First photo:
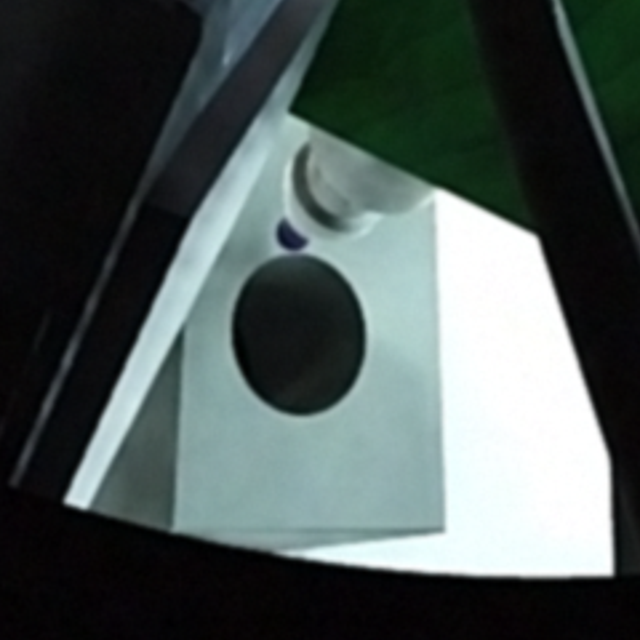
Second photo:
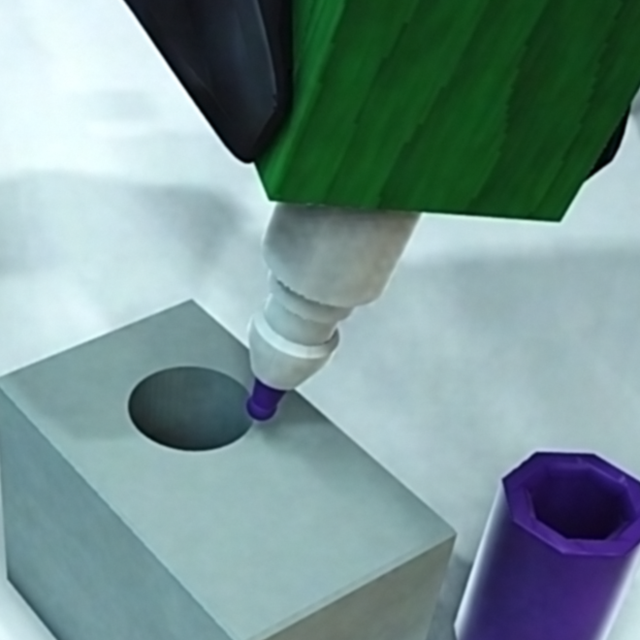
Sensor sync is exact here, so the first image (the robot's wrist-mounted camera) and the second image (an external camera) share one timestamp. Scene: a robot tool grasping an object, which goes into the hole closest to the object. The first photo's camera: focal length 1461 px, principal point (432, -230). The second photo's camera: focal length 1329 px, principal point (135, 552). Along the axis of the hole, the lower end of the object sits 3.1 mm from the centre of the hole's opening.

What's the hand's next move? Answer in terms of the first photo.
Swing the object's back end 12° toward the bottom of the picture and 4° to the far side, pivoting on its leading end. Shift the object 8.9 mm toward the bottom of the picture. Then push it straight in.
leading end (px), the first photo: (287, 239)
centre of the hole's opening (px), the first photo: (300, 332)
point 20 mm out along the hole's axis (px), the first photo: (407, 297)
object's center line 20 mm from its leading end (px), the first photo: (364, 157)
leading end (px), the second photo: (257, 416)
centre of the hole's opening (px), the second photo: (191, 407)
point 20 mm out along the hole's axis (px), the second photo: (202, 272)
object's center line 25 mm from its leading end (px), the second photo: (329, 250)
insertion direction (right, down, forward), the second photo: [-0.03, 0.67, 0.74]
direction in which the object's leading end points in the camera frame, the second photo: [-0.23, 0.61, 0.76]
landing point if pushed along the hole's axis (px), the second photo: (254, 435)
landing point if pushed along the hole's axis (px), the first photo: (273, 246)
